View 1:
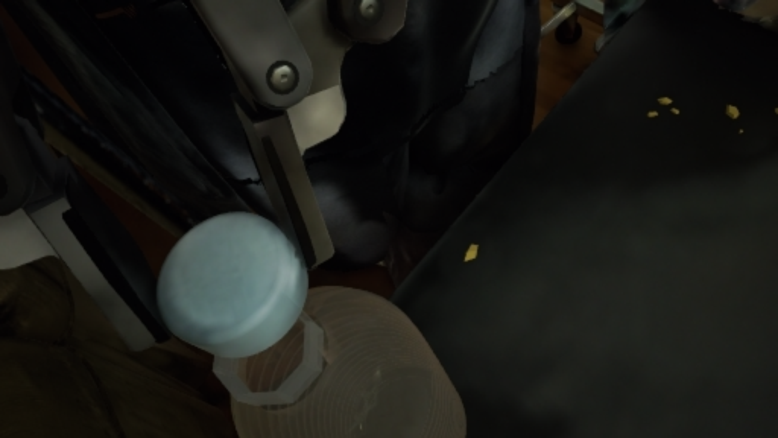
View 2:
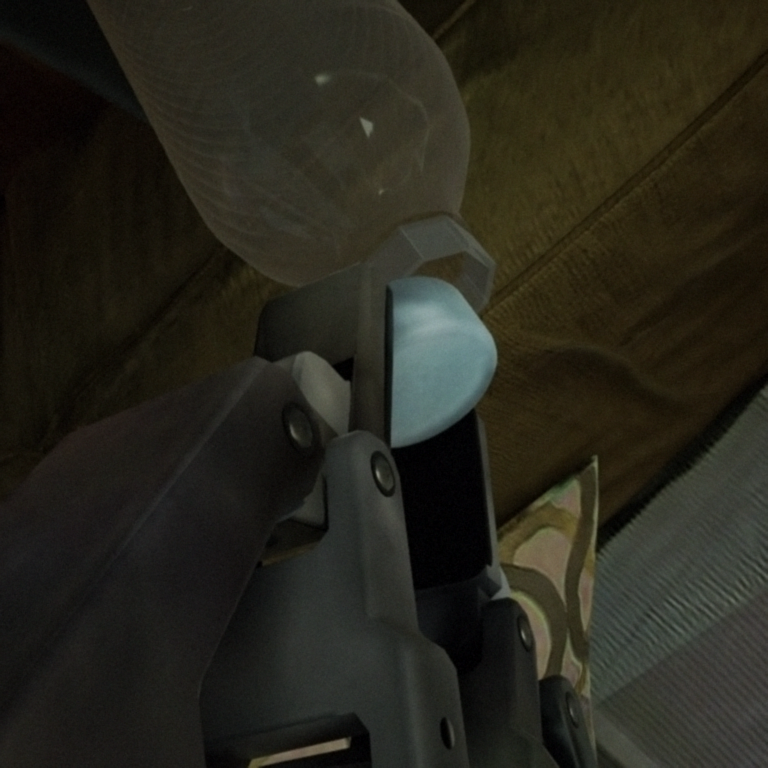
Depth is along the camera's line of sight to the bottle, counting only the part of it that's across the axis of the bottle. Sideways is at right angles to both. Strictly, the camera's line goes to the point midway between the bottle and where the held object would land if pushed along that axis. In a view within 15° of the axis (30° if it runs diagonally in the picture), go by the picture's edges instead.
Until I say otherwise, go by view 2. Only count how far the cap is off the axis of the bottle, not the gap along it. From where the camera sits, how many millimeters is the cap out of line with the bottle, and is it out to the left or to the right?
11.4 mm, to the left
